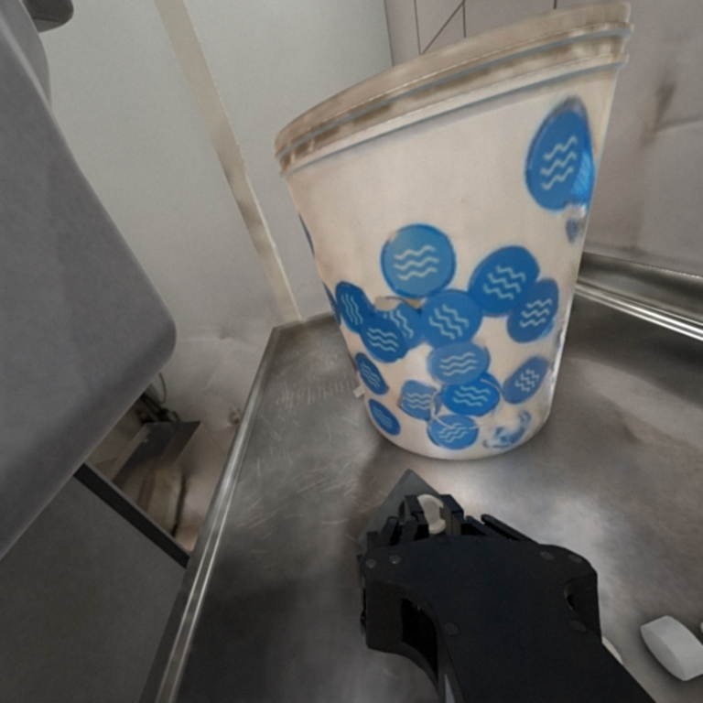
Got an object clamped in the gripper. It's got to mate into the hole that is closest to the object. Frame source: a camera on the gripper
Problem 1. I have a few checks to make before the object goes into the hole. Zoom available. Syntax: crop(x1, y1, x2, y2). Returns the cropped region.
crop(370, 480, 470, 580)
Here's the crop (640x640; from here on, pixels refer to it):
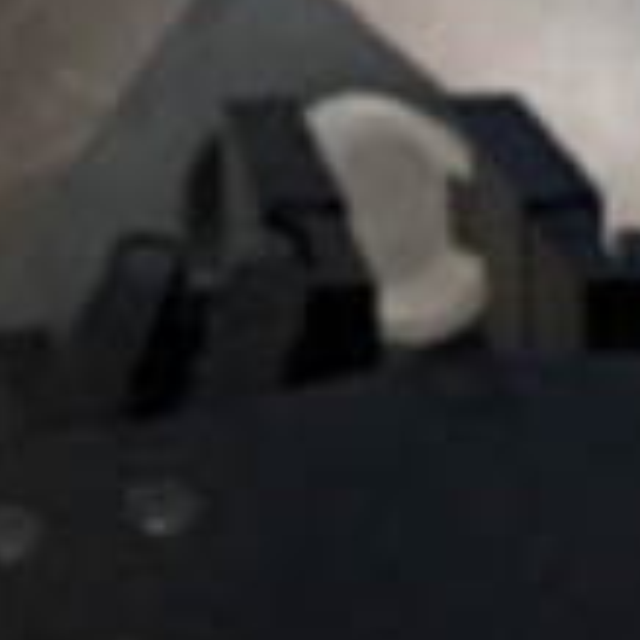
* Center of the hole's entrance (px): (272, 215)
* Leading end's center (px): (364, 197)
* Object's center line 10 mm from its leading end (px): (389, 216)
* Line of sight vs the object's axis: 15°
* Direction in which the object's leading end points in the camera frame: [0.01, 0.35, 0.94]
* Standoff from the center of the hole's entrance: 14 mm
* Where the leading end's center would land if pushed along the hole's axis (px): (330, 170)
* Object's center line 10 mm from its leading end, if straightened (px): (392, 219)
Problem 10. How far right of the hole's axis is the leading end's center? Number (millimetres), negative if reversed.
6
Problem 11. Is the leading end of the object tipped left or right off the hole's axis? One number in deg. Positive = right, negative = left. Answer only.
1
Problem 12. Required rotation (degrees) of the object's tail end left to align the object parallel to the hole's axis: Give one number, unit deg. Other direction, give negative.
-1
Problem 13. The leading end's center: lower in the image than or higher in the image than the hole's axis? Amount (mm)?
Higher, 4 mm
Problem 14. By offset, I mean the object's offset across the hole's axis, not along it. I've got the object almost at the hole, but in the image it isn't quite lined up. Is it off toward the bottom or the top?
top
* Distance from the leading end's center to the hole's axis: 8 mm
